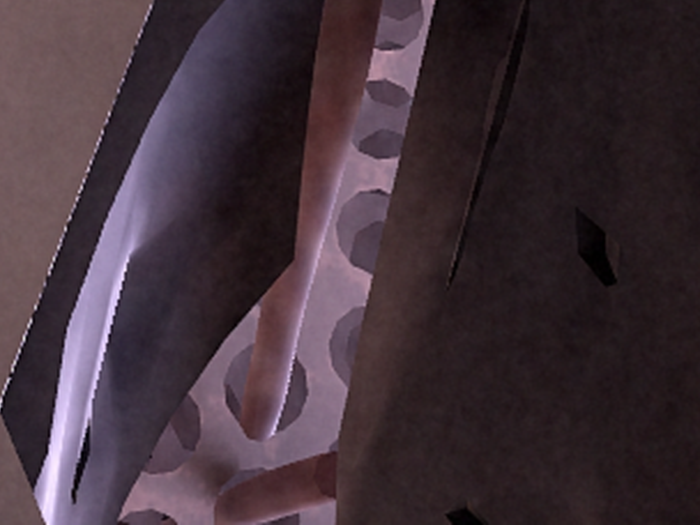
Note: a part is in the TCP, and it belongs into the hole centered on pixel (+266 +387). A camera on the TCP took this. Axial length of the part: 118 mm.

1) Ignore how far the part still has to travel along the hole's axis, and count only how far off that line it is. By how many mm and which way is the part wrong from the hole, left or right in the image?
2.6 mm left
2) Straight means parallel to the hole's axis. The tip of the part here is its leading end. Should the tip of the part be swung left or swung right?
It should be swung left.
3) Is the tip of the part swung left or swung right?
It's swung right.
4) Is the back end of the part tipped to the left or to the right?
left
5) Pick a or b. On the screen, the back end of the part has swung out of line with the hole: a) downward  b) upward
b
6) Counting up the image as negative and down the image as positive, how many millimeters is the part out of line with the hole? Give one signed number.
+3.7 mm
